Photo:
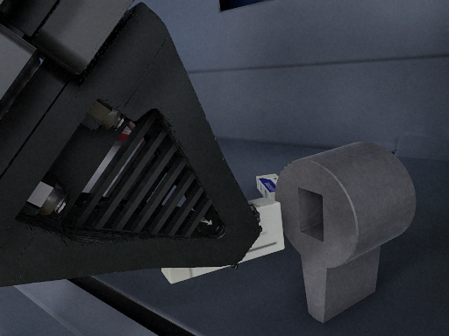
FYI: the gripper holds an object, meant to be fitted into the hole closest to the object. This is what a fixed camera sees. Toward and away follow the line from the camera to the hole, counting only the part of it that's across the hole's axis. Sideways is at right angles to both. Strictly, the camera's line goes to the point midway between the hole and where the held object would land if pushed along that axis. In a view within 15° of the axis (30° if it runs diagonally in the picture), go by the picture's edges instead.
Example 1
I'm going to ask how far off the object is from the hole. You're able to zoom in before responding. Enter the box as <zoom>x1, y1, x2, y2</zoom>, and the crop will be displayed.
<zoom>220, 120, 360, 260</zoom>
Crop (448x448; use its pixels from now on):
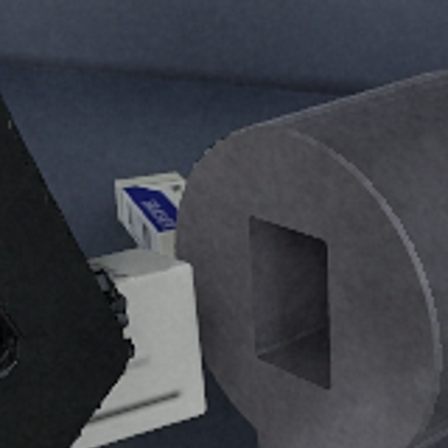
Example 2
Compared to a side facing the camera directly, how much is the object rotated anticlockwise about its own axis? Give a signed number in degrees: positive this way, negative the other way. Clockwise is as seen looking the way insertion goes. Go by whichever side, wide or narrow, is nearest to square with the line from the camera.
-21
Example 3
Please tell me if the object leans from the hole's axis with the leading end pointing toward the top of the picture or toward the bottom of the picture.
Down
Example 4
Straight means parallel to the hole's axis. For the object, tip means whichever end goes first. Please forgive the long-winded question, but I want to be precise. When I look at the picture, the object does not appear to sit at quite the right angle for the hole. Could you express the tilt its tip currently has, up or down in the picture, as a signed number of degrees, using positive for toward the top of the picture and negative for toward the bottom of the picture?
-5°
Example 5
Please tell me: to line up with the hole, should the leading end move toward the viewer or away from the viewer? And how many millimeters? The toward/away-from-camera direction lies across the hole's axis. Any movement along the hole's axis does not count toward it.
4 mm away
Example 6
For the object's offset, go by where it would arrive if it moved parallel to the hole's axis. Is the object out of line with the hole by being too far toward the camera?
Yes
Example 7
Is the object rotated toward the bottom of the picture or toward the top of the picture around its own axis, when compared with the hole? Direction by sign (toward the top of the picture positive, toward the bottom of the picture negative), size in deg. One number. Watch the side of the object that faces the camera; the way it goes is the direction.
6
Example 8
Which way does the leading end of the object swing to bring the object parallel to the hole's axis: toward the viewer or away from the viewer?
Away
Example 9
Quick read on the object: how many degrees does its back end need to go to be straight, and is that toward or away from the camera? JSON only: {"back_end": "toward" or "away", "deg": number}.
{"back_end": "toward", "deg": 6}
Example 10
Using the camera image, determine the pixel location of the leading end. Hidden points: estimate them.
[174, 327]
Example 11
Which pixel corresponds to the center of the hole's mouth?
[289, 302]
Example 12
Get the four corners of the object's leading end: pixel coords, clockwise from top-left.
[142, 245], [193, 262], [208, 414], [157, 386]
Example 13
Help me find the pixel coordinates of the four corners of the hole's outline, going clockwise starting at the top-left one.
[248, 215], [327, 240], [331, 392], [255, 357]
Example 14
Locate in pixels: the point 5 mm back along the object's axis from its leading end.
[136, 338]
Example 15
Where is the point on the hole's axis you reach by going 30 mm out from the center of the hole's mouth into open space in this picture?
[92, 382]
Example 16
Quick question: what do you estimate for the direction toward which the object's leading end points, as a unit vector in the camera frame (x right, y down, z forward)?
[0.90, -0.18, 0.39]
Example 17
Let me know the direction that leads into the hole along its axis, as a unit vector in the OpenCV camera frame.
[0.84, -0.23, 0.50]
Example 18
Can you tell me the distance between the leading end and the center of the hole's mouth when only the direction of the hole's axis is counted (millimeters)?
20
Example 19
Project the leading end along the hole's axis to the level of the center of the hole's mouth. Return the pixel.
[301, 277]
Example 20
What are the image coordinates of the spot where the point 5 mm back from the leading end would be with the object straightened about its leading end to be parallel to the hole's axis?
[139, 341]
